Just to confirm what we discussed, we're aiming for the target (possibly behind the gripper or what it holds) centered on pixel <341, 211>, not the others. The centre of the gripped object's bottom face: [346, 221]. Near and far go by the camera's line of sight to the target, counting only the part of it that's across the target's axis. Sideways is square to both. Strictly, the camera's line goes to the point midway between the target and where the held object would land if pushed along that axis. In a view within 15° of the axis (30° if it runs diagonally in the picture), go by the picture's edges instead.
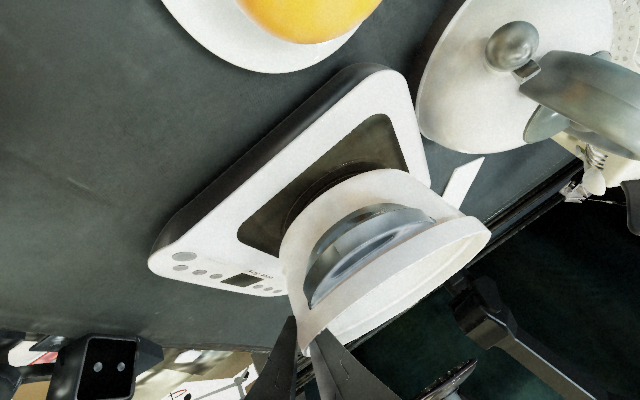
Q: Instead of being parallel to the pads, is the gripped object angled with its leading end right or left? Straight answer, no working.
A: left

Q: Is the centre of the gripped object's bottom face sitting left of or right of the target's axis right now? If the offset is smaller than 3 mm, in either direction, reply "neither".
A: neither

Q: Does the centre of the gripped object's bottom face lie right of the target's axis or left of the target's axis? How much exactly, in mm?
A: 2 mm left

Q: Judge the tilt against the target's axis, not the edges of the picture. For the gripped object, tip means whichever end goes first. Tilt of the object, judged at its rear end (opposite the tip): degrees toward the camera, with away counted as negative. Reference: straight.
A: -3.2°

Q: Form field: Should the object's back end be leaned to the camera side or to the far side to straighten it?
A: The back end should be leaned 3.2° to the camera side.

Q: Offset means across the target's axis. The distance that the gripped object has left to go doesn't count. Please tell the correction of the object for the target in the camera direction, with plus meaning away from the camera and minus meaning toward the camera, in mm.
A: +6 mm

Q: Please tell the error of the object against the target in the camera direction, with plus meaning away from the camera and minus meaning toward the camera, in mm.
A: -6 mm

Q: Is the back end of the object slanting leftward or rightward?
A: It slants leftward.

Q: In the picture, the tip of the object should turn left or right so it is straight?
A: left

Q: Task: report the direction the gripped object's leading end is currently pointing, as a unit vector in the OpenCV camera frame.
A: [-0.46, -0.71, 0.53]

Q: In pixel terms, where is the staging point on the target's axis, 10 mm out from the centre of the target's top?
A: [348, 221]

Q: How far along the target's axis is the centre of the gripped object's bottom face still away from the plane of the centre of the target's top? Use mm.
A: 13 mm

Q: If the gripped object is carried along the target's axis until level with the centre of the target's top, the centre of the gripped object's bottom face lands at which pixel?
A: [336, 208]

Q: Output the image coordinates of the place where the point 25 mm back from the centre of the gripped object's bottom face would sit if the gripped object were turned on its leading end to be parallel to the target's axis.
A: [367, 250]
